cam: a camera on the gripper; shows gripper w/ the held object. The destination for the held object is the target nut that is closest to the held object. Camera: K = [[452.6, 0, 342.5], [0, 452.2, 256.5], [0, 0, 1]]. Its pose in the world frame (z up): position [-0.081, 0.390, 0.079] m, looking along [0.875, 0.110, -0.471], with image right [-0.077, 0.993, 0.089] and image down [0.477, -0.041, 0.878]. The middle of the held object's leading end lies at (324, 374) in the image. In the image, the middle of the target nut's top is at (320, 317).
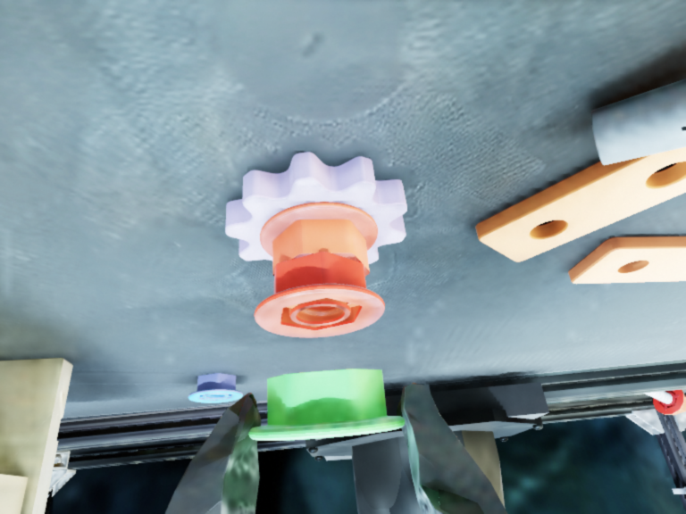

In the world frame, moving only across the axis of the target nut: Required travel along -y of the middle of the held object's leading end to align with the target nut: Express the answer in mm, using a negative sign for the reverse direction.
-0.6

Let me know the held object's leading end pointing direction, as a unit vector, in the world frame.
[-0.18, 0.00, -0.98]

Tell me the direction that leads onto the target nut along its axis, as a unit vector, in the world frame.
[0.00, 0.00, -1.00]

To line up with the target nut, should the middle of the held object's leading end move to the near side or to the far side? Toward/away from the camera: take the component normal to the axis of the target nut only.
far side

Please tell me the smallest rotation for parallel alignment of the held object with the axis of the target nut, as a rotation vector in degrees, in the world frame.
[0, -10, 0]

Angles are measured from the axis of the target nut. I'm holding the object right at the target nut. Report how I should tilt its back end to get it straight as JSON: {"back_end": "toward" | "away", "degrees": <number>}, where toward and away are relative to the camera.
{"back_end": "toward", "degrees": 10.4}

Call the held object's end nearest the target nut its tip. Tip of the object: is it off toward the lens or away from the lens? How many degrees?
Toward the lens, 10.4°

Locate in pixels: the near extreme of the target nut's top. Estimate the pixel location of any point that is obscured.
(318, 291)

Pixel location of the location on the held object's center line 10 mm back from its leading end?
(327, 419)

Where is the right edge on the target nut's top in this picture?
(385, 312)

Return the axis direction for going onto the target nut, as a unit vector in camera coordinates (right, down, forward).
[-0.09, -0.88, 0.47]

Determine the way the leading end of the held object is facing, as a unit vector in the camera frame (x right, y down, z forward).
[-0.07, -0.95, 0.30]

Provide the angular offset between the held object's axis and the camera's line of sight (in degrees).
86.6°

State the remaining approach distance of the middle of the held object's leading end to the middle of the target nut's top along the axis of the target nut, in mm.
17.3 mm

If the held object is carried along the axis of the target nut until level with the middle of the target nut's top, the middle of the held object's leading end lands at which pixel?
(319, 304)
